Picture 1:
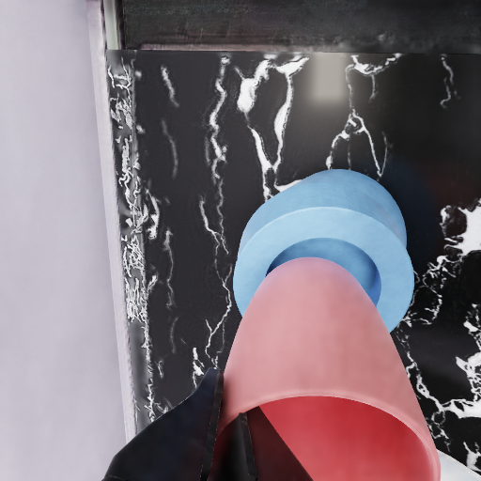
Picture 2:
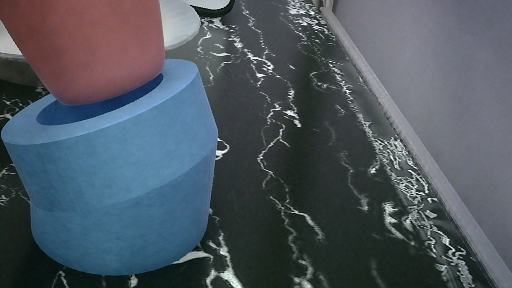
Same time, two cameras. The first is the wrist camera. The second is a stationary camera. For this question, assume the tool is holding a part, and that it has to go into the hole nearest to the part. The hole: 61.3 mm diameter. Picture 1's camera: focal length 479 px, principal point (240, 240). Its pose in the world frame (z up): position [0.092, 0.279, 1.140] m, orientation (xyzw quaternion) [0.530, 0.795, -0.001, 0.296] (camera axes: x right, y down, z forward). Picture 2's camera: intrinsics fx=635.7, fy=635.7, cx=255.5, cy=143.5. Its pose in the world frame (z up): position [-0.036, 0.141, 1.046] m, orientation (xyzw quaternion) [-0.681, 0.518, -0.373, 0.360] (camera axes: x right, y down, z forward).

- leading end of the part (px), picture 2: (113, 85)
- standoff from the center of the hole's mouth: 2.4 mm
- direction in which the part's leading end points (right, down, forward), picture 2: [0.26, 0.88, 0.38]
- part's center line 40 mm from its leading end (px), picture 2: (81, 2)
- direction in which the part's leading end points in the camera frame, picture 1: [0.10, -0.46, 0.88]
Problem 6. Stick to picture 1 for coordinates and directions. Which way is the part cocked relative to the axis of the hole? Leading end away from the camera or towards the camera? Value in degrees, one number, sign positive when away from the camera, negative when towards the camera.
0
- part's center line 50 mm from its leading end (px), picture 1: (312, 362)
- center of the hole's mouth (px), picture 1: (321, 289)
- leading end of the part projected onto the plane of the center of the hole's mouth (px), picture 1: (308, 294)
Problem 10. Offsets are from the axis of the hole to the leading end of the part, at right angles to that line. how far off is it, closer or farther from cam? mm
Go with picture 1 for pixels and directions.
farther, 3.2 mm
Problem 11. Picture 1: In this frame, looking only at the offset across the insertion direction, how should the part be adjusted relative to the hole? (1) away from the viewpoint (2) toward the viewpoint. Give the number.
2
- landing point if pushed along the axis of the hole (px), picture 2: (114, 89)
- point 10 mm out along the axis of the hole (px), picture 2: (92, 76)
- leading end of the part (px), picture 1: (308, 297)
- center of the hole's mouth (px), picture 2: (100, 96)
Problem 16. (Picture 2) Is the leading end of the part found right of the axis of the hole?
yes
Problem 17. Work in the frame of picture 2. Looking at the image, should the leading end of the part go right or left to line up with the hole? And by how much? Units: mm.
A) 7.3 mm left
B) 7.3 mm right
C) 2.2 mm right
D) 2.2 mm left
A
